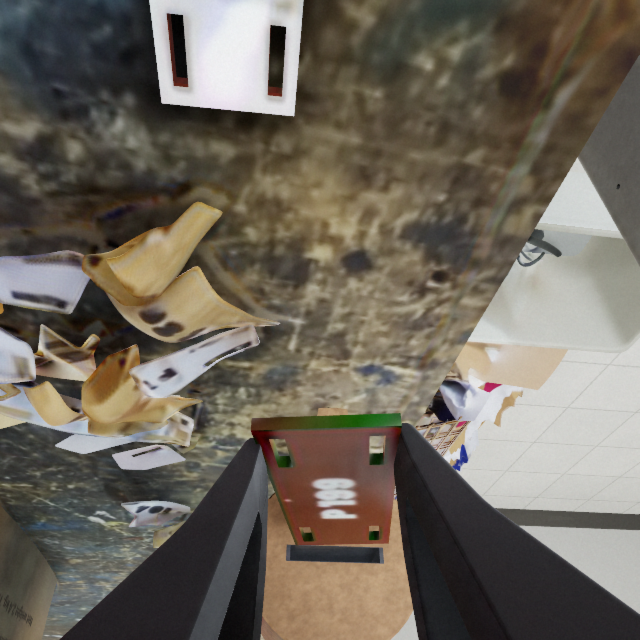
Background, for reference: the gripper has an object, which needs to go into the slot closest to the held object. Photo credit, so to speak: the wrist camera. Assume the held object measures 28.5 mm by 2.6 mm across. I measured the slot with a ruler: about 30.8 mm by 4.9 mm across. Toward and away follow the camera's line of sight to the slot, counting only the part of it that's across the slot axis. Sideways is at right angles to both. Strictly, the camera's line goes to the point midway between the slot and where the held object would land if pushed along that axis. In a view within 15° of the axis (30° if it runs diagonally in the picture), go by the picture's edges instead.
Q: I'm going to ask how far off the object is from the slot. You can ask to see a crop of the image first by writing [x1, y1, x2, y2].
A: [180, 380, 440, 640]
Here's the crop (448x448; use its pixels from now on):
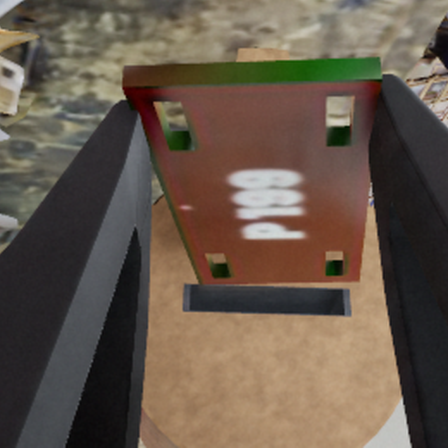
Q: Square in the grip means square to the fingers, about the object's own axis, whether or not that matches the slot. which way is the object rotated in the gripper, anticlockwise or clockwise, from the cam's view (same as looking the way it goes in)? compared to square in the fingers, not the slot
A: clockwise
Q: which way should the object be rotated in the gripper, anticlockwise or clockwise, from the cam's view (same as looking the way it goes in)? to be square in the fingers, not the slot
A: anticlockwise
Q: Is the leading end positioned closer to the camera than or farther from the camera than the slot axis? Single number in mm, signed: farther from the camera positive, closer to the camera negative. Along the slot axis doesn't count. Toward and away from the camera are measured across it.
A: -2.5
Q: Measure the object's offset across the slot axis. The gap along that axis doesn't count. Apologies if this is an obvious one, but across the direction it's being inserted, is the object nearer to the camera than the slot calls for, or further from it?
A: nearer
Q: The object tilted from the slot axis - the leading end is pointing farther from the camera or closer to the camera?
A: Farther
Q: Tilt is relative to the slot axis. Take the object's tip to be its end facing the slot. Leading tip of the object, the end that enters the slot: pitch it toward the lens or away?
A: Toward the lens
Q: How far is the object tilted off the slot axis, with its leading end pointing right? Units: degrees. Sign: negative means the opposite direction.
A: 7
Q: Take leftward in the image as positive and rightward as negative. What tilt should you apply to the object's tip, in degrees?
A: 7°
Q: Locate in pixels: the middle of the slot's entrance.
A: [267, 299]
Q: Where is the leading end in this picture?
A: [278, 275]
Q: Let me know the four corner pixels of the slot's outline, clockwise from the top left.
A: [190, 284], [343, 289], [344, 315], [189, 310]
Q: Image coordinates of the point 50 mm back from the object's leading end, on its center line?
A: [264, 172]
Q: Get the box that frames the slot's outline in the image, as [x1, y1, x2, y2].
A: [189, 284, 344, 315]
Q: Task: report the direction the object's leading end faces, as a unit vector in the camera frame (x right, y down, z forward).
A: [0.07, 0.61, 0.79]
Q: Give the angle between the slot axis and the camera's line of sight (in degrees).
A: 18°
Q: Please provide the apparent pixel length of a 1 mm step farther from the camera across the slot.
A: 5.1
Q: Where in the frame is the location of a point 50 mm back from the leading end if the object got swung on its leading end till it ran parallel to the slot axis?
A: [322, 156]
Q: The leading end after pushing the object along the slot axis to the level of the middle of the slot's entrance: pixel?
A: [265, 313]
